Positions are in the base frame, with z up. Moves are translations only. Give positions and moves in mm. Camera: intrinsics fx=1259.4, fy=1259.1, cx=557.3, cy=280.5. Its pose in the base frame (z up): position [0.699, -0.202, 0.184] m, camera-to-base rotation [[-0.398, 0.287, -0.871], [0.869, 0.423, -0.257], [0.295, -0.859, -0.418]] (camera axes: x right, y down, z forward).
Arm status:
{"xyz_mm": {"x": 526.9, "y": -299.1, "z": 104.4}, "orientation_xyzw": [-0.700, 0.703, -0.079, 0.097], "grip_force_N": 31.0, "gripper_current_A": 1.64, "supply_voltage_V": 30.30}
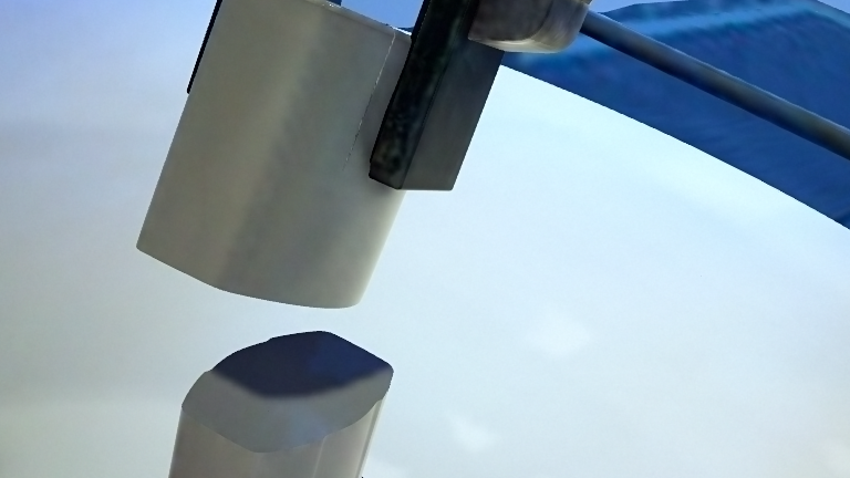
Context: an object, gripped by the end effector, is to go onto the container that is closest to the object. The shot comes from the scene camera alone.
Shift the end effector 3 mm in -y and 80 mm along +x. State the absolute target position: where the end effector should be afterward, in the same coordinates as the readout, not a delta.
{"x": 606.9, "y": -302.1, "z": 104.4}

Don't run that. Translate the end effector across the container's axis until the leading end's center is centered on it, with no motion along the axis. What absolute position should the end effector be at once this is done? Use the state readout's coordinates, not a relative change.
{"x": 527.2, "y": -287.4, "z": 104.4}
